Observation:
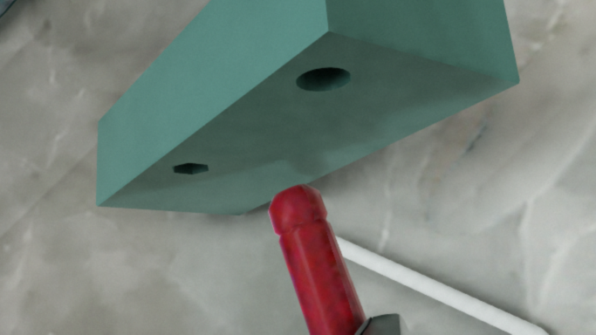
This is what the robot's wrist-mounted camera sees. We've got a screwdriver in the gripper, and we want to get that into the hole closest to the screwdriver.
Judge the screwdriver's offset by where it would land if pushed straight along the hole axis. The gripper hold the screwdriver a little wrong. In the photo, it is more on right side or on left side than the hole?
Left side

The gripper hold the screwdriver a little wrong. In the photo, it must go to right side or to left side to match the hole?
Right side

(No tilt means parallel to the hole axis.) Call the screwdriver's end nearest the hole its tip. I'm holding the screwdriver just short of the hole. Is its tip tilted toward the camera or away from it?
Toward the camera.

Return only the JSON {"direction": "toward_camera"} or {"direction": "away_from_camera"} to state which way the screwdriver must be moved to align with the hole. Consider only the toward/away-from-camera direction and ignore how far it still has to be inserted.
{"direction": "away_from_camera"}

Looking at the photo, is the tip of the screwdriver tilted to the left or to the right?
To the left.

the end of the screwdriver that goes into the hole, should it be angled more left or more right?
right

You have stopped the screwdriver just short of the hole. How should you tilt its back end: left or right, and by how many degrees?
Left, 15°
